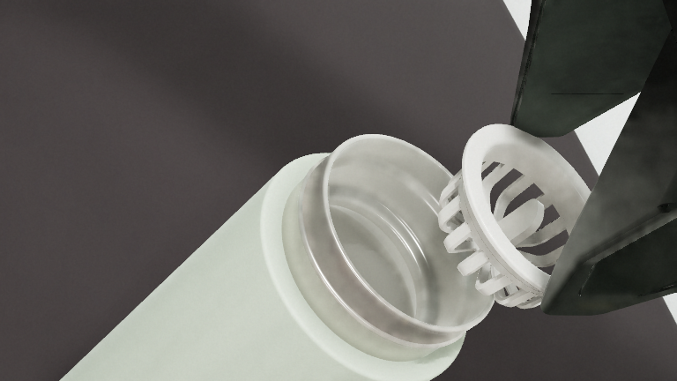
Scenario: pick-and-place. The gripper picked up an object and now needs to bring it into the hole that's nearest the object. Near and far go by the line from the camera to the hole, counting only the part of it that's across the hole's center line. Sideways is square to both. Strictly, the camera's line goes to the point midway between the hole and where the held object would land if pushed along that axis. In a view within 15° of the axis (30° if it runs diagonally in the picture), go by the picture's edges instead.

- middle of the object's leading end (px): (487,246)
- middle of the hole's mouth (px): (415,228)
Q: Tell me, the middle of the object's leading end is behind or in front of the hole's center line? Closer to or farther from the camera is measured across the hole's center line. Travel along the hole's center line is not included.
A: behind
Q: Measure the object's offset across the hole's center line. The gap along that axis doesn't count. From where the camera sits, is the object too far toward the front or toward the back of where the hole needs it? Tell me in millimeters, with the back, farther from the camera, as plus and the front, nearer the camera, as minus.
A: +5.0 mm
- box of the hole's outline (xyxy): [328, 137, 495, 325]
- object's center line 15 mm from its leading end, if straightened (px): (536,213)
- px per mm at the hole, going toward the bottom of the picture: 4.5
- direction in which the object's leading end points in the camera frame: [-0.58, 0.50, 0.64]
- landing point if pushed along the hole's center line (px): (459,265)
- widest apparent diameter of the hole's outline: 215 px
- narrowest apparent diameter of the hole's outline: 131 px
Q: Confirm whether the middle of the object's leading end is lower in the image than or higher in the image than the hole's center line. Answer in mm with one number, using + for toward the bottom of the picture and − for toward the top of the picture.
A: +12.6
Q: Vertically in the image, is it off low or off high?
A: Low
